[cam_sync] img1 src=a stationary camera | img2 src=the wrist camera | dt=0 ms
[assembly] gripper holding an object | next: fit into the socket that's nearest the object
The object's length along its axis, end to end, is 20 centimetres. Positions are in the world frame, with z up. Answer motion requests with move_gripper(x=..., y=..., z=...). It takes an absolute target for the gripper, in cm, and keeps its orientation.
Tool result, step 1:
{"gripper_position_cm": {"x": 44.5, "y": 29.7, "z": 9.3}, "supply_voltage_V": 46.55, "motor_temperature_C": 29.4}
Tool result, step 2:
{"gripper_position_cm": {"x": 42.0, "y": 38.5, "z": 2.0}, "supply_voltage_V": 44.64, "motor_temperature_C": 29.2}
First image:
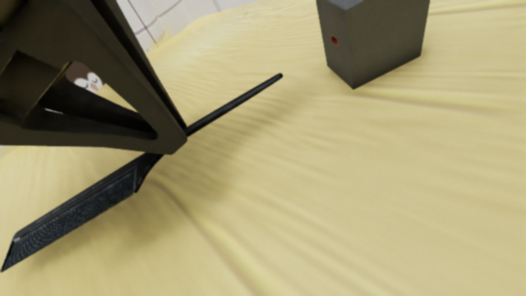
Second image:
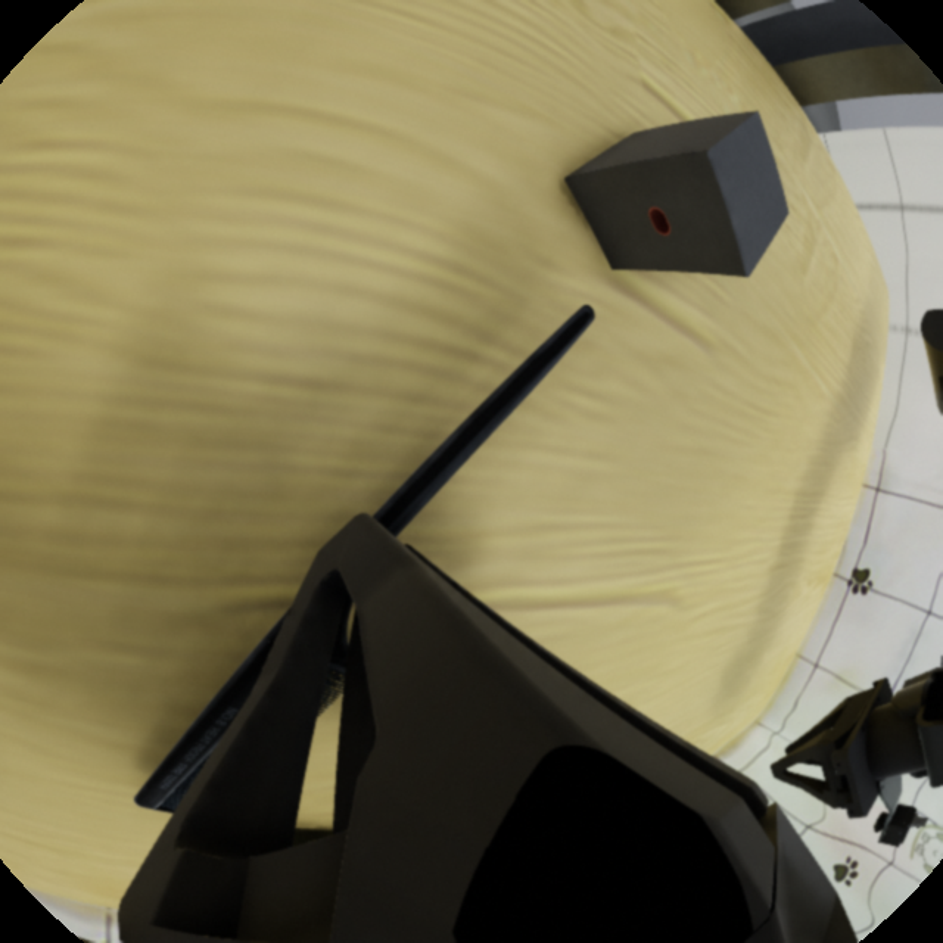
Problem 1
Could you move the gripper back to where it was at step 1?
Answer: move_gripper(x=44.5, y=29.7, z=9.3)
